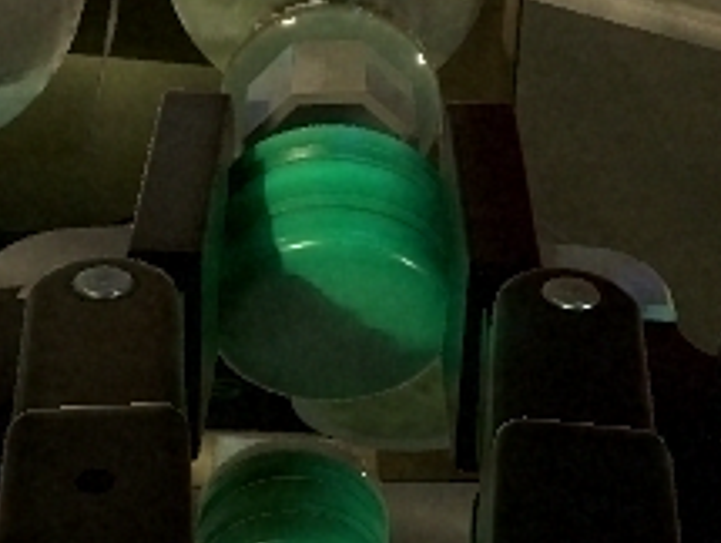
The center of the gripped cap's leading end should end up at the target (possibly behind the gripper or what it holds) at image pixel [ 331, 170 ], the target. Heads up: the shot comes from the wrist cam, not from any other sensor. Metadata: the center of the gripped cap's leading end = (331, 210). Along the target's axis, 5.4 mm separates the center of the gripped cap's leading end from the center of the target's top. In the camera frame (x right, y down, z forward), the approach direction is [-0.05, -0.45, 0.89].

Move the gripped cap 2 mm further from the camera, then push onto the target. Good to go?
No. That move goes the wrong way. Swing the gripped cap's rear end 15° nearer to the camera, pivoting on its leading end. Move the gripped cap 2 mm nearer to the camera. Then guide it straight on.
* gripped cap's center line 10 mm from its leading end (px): (331, 280)
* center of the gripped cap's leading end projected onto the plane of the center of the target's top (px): (331, 185)
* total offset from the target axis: 2 mm
